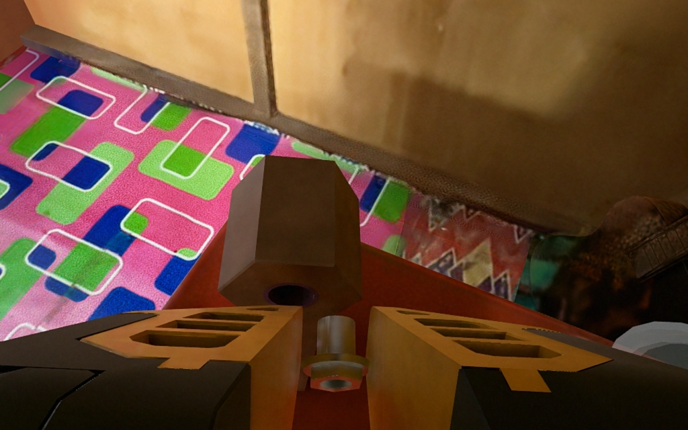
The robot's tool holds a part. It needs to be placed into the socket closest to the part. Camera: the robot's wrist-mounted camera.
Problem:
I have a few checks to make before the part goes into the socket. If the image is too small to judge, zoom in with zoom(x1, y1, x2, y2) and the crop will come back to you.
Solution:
zoom(210, 170, 470, 430)
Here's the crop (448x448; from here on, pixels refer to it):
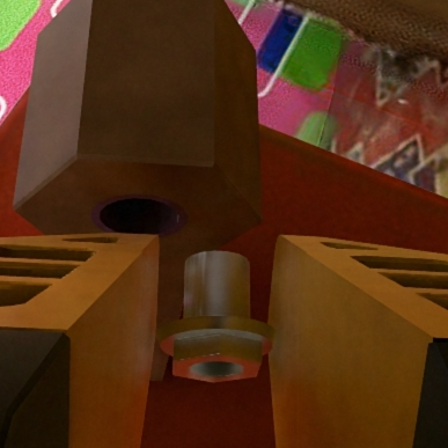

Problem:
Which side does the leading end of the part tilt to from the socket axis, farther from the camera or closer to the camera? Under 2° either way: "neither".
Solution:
Closer

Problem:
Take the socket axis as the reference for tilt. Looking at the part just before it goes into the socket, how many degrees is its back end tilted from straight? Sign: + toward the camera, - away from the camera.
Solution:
-3°

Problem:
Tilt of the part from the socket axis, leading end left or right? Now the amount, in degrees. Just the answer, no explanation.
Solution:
0°

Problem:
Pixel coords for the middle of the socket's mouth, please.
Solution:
(139, 217)

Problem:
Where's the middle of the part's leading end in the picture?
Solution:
(217, 263)

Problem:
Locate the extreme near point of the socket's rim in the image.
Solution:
(138, 198)

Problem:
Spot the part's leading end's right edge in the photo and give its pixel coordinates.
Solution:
(249, 263)

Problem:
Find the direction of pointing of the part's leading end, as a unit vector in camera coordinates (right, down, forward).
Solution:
[0.00, -0.84, 0.55]

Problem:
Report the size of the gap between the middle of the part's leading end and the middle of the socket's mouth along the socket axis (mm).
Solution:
6.1 mm

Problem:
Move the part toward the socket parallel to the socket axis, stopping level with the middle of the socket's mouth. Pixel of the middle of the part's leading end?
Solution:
(216, 218)

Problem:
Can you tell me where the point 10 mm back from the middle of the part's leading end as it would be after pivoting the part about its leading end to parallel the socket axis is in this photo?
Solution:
(217, 342)
